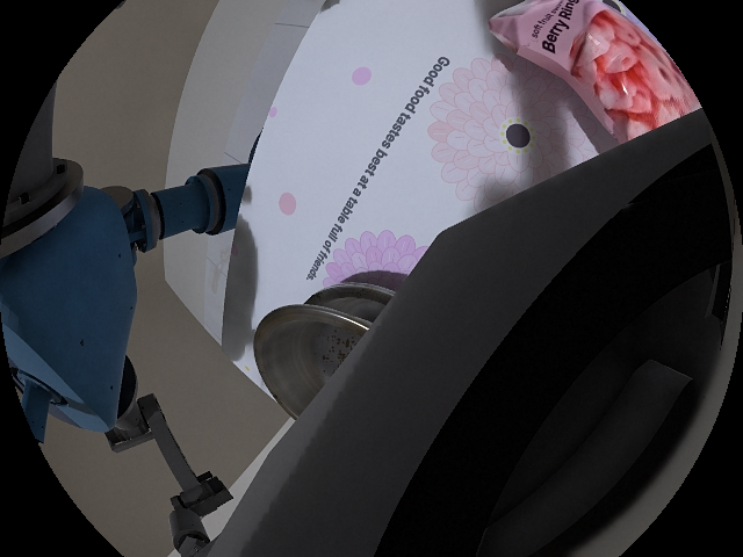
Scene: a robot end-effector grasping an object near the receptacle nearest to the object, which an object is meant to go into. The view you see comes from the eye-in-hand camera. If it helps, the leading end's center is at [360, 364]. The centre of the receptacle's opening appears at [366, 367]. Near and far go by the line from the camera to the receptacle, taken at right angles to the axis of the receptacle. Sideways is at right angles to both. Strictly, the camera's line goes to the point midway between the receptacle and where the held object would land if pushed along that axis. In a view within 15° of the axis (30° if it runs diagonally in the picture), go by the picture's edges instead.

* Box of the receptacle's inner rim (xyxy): [301, 297, 445, 417]
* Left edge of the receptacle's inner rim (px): [302, 324]
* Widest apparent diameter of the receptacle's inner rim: 156 px
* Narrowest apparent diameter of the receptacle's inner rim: 106 px
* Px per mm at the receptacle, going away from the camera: 0.6
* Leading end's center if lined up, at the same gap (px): [364, 372]
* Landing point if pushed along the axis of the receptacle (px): [363, 360]
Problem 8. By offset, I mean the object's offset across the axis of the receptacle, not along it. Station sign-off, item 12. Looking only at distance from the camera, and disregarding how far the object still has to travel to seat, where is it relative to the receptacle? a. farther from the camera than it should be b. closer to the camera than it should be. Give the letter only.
b
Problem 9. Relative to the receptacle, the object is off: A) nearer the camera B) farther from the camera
A
